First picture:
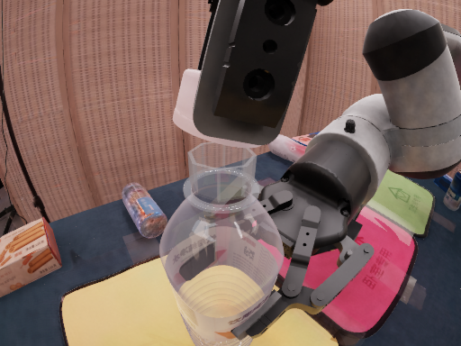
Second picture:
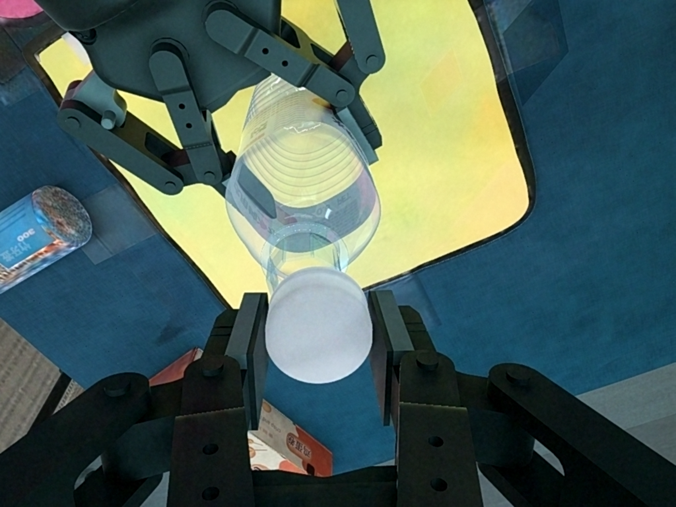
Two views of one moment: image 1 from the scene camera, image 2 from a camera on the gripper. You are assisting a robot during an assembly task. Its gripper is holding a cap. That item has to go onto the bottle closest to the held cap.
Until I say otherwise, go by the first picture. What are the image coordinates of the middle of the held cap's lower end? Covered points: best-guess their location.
(218, 127)
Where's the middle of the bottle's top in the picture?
(221, 153)
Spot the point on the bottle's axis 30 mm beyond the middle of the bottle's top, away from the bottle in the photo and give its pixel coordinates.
(223, 73)
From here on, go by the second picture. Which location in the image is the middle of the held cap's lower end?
(318, 312)
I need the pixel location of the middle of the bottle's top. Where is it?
(305, 286)
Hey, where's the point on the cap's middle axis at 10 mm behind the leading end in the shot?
(318, 327)
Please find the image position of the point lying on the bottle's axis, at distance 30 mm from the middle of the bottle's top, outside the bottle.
(305, 349)
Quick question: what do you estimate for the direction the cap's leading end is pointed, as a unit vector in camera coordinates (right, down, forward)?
[-0.05, -0.32, 0.95]
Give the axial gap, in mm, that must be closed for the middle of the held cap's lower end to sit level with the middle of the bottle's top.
11.6 mm
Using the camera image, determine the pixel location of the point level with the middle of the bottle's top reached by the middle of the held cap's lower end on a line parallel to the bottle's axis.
(317, 290)
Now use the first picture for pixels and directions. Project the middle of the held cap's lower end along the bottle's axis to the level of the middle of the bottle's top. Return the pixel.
(218, 158)
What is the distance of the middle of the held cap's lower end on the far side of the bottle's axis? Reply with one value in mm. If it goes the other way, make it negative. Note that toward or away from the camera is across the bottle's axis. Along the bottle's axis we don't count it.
-4.3
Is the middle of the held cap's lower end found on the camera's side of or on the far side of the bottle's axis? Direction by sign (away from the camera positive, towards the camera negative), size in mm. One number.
-4.3
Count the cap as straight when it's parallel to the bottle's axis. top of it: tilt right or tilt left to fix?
left
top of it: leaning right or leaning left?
right
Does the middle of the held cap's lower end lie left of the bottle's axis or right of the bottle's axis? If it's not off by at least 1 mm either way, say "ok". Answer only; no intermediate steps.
left
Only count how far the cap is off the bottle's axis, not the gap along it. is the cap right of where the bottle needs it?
no
